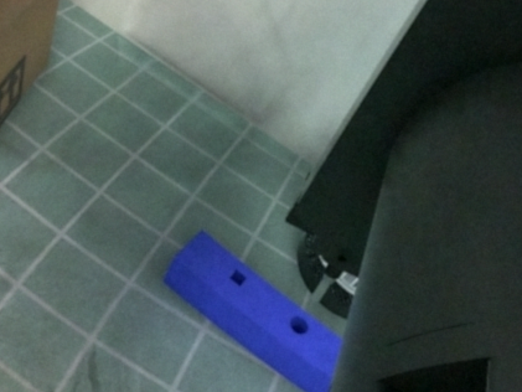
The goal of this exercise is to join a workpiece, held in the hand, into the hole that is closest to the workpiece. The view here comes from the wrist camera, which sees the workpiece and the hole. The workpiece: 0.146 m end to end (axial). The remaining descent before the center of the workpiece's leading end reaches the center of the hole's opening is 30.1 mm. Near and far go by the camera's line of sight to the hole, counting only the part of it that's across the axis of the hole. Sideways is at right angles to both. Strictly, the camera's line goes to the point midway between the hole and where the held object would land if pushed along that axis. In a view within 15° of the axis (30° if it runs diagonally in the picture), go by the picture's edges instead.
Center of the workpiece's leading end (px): (314, 299)
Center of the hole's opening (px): (299, 325)
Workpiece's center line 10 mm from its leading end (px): (324, 283)
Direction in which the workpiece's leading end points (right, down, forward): [-0.50, 0.81, 0.31]
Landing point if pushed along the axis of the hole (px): (287, 325)
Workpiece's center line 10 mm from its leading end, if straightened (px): (325, 289)
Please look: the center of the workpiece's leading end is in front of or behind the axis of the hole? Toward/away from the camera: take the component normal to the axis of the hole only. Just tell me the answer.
In front
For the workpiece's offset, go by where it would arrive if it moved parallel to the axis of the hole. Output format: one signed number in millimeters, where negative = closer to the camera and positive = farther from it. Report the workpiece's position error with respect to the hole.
-5.8
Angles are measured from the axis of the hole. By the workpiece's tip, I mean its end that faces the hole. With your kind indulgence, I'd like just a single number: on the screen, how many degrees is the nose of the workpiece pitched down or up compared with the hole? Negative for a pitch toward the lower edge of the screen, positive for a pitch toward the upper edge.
-11°
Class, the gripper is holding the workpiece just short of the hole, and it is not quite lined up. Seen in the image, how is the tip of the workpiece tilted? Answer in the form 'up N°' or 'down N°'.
down 11°
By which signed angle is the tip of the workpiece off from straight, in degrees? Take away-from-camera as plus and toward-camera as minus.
-16°
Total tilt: 20°
